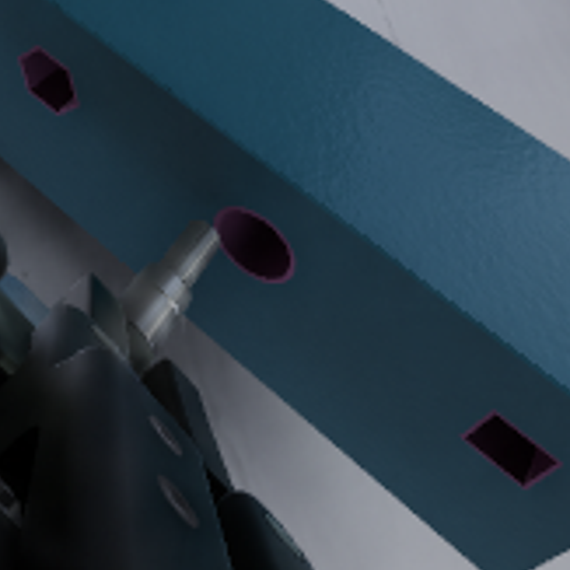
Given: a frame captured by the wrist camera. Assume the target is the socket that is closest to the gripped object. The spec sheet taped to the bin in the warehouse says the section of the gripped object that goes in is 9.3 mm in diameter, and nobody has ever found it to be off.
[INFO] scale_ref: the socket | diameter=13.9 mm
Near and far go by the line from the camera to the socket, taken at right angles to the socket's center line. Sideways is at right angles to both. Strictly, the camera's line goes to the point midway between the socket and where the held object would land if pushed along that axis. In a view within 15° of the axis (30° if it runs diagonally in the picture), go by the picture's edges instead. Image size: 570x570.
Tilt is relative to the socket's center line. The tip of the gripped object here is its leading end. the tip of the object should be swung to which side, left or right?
right
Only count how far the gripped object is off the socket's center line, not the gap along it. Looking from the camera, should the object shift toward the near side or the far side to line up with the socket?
Far side
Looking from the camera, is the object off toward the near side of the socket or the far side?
Near side
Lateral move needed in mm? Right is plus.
7.0 mm
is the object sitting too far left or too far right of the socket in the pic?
too far left
